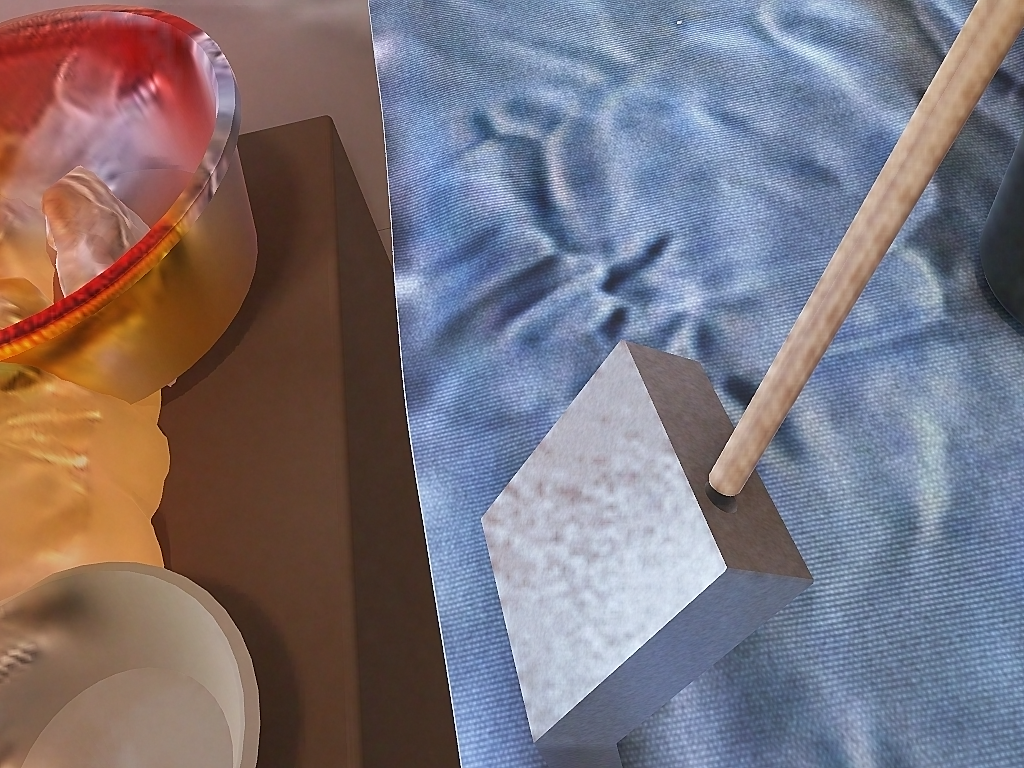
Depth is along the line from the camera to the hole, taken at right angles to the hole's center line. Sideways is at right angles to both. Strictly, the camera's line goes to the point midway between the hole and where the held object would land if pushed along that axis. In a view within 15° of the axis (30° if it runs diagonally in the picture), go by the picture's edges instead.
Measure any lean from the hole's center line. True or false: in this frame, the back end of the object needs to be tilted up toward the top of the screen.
False
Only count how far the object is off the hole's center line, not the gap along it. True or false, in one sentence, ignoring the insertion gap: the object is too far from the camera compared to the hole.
False, it is not too far from the camera.
